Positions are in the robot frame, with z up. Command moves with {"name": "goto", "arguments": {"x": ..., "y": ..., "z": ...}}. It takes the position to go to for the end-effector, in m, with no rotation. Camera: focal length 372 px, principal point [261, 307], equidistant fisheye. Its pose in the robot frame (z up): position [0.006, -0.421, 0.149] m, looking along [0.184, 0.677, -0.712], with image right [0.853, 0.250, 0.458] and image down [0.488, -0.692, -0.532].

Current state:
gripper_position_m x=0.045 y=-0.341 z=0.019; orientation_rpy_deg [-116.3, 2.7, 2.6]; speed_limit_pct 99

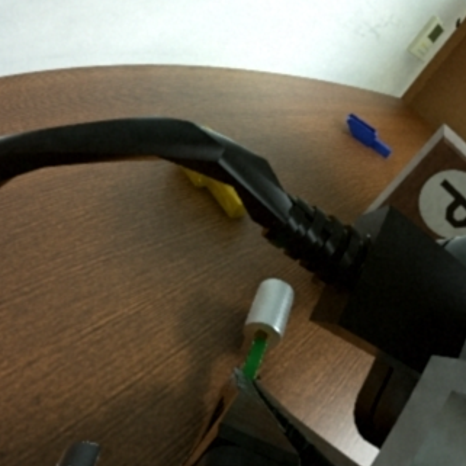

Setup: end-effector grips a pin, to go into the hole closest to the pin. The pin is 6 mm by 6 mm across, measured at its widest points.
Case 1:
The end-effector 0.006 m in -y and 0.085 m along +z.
{"name": "goto", "arguments": {"x": 0.045, "y": -0.347, "z": 0.104}}
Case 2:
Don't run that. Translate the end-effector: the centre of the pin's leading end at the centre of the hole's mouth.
{"name": "goto", "arguments": {"x": 0.044, "y": -0.341, "z": 0.022}}
